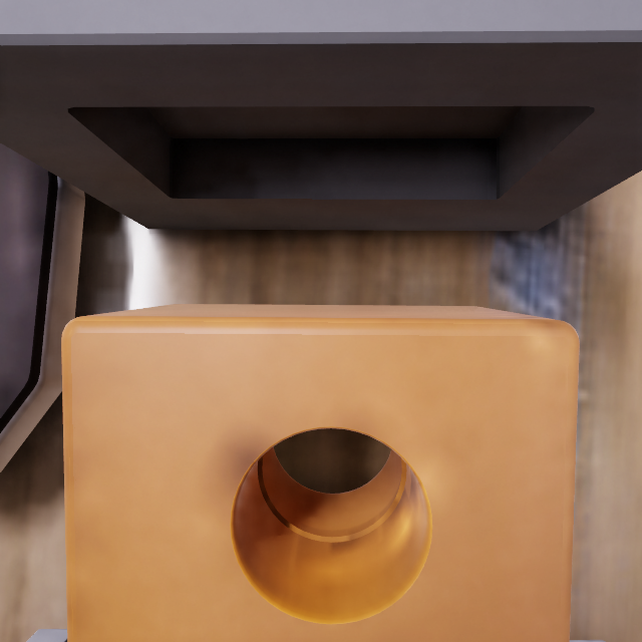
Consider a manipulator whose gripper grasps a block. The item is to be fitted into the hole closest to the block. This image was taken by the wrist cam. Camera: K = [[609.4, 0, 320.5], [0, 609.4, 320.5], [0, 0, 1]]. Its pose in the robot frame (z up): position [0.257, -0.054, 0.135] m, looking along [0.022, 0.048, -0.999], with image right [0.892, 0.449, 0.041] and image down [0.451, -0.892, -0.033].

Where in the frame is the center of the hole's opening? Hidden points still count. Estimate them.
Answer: (330, 164)

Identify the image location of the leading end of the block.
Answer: (321, 310)

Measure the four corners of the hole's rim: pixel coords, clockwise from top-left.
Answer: (61, 107), (600, 106), (497, 199), (170, 198)

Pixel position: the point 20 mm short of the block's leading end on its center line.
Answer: (321, 459)

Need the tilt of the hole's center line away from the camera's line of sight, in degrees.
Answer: 74

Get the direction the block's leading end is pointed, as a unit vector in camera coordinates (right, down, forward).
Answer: [0.01, -1.00, -0.06]

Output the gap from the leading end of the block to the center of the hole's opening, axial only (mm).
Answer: 20.0

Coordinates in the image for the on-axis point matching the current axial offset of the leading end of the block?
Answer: (329, 310)

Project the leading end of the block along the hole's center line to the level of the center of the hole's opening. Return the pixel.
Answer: (323, 159)

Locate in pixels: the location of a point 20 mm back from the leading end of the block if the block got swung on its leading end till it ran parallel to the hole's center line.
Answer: (320, 463)

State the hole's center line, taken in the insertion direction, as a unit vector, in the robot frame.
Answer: [-0.44, 0.90, 0.00]

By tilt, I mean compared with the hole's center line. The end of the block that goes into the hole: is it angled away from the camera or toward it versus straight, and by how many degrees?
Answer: Toward the camera, 6°

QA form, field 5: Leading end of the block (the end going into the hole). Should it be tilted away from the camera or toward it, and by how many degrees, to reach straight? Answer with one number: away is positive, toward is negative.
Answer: 6°

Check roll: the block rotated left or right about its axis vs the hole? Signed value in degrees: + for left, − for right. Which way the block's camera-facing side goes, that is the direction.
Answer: -1

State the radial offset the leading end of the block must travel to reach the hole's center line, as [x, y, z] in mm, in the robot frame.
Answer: [0.9, 0.5, -2.2]

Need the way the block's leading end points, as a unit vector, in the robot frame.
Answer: [-0.45, 0.89, 0.10]

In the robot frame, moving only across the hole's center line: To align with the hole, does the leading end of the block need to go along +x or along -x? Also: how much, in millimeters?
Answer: 0.9 mm +x

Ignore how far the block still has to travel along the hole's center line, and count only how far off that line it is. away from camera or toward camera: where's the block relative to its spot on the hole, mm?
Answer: toward camera, 2.2 mm

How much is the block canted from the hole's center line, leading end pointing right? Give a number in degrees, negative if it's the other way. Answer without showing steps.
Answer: 0
